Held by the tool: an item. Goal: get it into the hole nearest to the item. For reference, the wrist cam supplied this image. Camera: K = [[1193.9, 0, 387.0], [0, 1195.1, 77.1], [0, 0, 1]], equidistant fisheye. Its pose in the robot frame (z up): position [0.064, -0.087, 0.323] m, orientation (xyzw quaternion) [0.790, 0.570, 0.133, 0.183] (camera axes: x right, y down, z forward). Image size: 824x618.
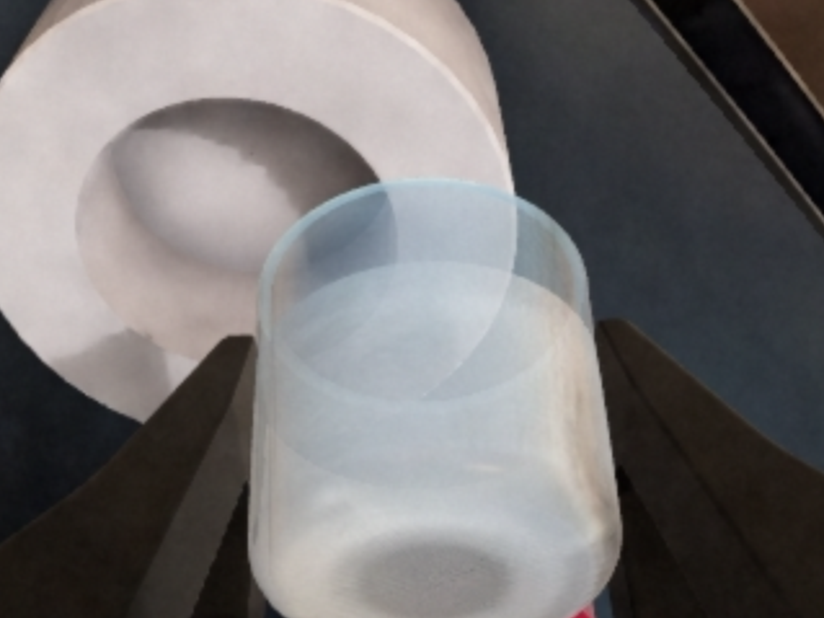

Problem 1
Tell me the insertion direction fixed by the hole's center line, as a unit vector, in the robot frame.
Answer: [0.00, 0.00, -1.00]

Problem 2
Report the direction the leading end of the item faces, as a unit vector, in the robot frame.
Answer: [-0.13, 0.03, -0.99]

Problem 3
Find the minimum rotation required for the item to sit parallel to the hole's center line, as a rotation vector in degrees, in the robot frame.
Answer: [-2, -7, 0]

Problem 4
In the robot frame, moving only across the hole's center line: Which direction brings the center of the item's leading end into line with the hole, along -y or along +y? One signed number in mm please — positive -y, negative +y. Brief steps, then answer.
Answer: Move right ≈ -21.6 mm, along [0.40, 0.92, 0.00]
Move to the far side ≈ 3.7 mm, along [0.92, -0.40, 0.00]
y: -21.6 × 0.92 + 3.7 × -0.4 = -21.4 mm
Answer: 21.4

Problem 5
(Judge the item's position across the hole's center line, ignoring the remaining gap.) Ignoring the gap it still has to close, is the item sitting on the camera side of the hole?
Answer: Yes

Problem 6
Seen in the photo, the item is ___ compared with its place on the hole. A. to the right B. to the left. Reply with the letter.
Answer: A

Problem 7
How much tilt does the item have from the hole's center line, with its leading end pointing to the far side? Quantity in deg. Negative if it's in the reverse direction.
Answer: -7

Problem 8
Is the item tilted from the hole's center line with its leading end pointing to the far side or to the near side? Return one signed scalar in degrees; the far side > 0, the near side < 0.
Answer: -7

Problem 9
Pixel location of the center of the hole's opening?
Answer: x=234, y=242

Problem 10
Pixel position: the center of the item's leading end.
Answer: x=423, y=303

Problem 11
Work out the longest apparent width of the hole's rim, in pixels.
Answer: 324 px

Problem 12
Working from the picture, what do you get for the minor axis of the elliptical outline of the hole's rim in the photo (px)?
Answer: 266 px

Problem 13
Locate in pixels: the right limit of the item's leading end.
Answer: x=584, y=309

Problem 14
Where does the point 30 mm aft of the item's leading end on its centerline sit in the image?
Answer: x=435, y=535

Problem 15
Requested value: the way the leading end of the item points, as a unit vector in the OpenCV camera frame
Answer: [-0.01, -0.56, 0.83]

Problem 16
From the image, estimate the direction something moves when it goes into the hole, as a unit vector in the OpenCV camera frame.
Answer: [0.00, -0.44, 0.90]

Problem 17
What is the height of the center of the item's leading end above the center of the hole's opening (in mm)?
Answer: 14.0 mm

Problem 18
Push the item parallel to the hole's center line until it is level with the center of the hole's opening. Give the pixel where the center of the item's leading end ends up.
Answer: x=419, y=231

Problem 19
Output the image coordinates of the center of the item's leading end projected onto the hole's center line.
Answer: x=220, y=315
